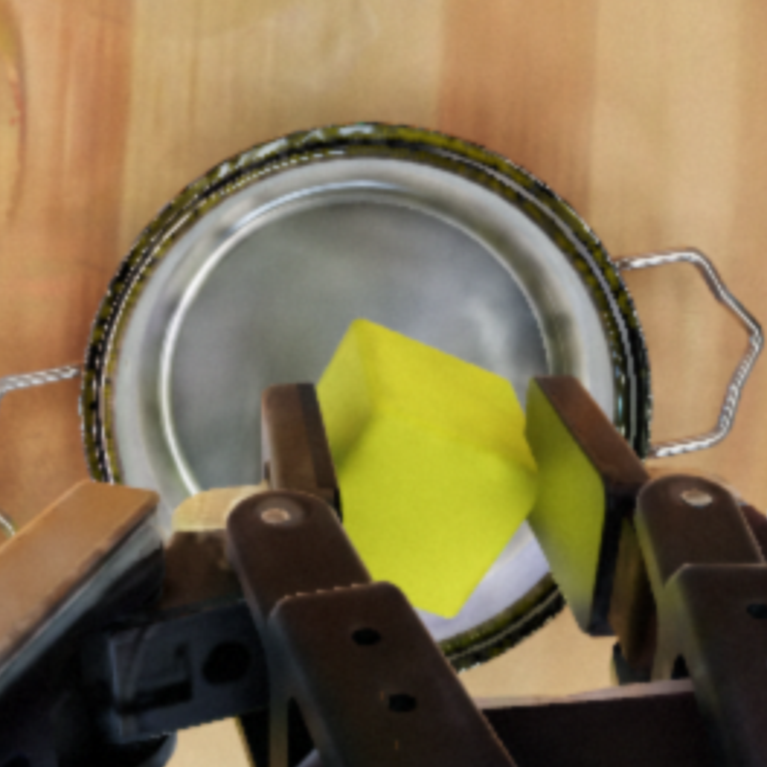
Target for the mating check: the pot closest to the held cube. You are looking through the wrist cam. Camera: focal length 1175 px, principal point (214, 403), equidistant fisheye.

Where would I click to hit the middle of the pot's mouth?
(368, 417)
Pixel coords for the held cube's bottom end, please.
(392, 418)
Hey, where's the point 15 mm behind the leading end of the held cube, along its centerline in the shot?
(405, 469)
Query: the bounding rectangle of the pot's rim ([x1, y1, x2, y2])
[90, 134, 640, 678]
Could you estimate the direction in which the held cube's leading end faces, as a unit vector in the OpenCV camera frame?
[0.00, -0.51, 0.86]
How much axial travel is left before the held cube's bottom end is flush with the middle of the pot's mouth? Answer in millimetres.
Can't tell exactly when looking along the axis: probably 0 to 20 mm. A look from the side would settle it.
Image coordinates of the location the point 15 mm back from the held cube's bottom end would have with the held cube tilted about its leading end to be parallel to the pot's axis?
(398, 435)
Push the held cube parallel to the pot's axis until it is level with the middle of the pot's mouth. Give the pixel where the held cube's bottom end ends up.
(389, 407)
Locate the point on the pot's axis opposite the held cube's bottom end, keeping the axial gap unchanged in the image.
(370, 428)
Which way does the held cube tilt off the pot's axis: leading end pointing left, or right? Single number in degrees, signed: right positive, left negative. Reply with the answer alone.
-5
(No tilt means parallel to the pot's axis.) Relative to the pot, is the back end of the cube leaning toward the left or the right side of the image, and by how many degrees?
Toward the right side, 5 degrees
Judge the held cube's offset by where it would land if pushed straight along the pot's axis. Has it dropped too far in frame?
No
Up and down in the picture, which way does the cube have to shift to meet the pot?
Down
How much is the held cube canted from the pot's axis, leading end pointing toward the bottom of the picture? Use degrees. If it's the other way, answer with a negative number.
-21
